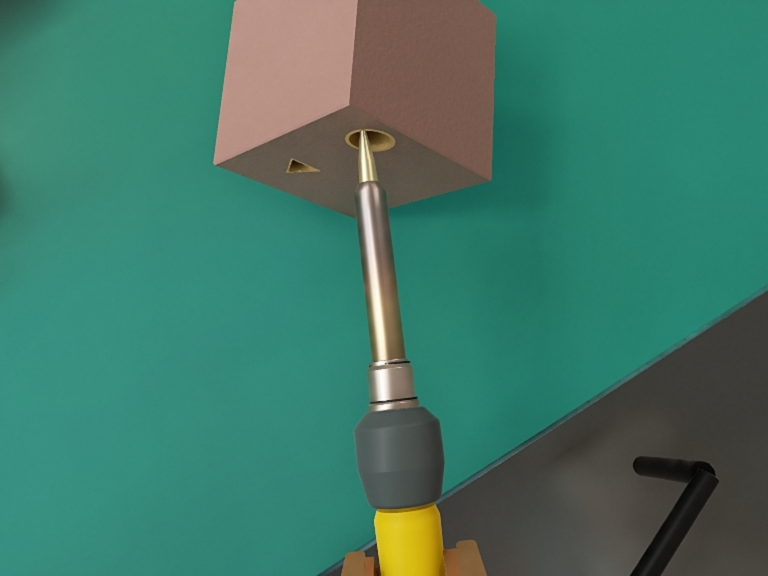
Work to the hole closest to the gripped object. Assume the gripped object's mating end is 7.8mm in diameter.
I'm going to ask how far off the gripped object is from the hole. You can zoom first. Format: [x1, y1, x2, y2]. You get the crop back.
[280, 50, 430, 200]
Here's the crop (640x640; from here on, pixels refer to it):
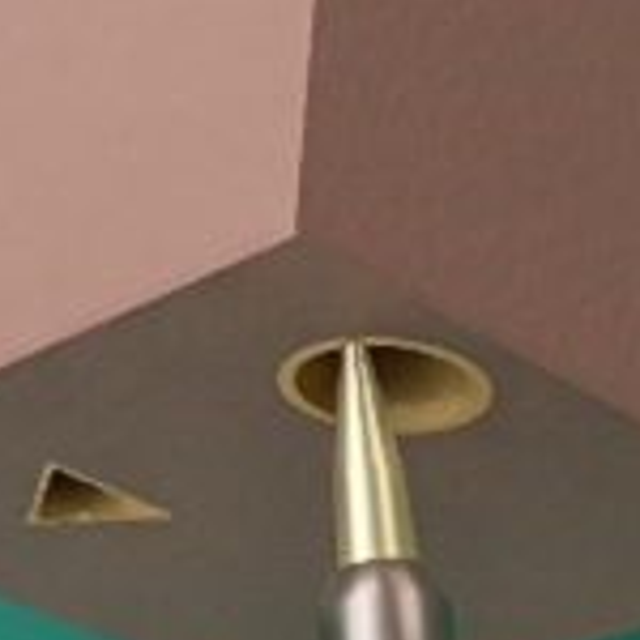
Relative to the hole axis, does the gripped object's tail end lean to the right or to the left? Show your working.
Leading end at [352, 338]
10 mm back along its center line: [372, 507]
If it were straight, that would be at [340, 503]
The difference has a component of 32.1 px to the right
At about 17.91 px/mm, that's 32.1 / 17.91 = 1.8 mm
Its tail end leans asin(1.8 / 10) = 10° that way, so its leading end points to the left
Answer: right
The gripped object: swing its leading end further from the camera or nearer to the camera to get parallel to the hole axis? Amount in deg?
3 degrees further
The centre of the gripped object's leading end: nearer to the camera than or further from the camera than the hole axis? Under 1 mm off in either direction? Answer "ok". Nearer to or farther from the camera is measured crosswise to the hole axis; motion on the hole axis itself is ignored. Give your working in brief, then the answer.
Leading end at [352, 338], hole at [385, 387]
Gap along the axis ≈ 0.7 mm
Pushed straight in, it lands at [353, 328]
Its miss has a component of 56.1 px nearer to the camera
Scale that way ≈ 7.75 px/mm
Offset = 56.1 / 7.75 = 7.2 mm
Answer: nearer
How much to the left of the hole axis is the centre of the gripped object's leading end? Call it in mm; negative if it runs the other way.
2.1
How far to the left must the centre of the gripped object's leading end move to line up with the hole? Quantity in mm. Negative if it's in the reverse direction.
-2.1
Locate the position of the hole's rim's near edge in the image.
[388, 345]
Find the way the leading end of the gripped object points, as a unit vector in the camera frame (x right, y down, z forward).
[-0.11, -0.98, 0.15]
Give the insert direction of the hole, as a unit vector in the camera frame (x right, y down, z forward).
[0.06, -0.97, 0.22]
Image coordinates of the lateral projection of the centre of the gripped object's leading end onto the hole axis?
[384, 397]
